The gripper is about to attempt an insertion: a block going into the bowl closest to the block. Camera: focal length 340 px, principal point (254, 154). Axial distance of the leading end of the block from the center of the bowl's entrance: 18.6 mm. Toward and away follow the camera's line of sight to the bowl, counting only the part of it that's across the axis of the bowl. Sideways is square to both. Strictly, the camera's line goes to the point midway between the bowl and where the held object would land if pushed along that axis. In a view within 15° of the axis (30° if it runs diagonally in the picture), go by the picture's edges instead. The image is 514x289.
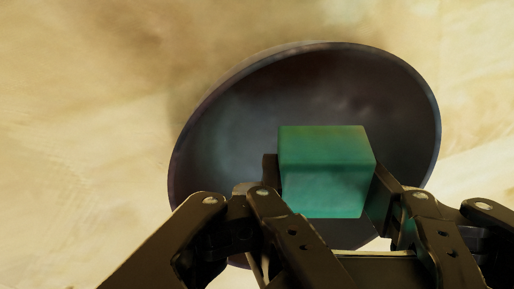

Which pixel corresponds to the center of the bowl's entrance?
(310, 182)

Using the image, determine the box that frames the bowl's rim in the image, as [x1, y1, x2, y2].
[173, 49, 437, 268]

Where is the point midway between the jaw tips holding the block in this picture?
(316, 171)

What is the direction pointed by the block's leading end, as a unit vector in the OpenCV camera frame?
[0.01, -0.67, 0.75]

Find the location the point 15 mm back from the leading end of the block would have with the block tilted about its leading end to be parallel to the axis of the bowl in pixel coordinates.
(327, 172)

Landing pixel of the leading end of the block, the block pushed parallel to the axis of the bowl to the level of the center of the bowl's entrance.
(304, 134)

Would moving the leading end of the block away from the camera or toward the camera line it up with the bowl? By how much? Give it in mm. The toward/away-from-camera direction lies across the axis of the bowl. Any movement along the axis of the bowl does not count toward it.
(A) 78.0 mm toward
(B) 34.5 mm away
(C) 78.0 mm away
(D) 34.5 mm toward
B

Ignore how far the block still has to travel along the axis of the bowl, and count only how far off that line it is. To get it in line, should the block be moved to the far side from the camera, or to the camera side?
To the far side from the camera, 34.5 mm.

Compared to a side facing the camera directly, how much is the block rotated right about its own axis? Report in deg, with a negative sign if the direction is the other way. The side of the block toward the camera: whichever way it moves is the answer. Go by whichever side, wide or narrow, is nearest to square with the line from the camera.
14

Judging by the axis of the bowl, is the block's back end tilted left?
Yes

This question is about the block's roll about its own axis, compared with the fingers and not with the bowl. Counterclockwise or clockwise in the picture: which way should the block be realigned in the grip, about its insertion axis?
clockwise

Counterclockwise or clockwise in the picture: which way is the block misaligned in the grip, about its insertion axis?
counterclockwise
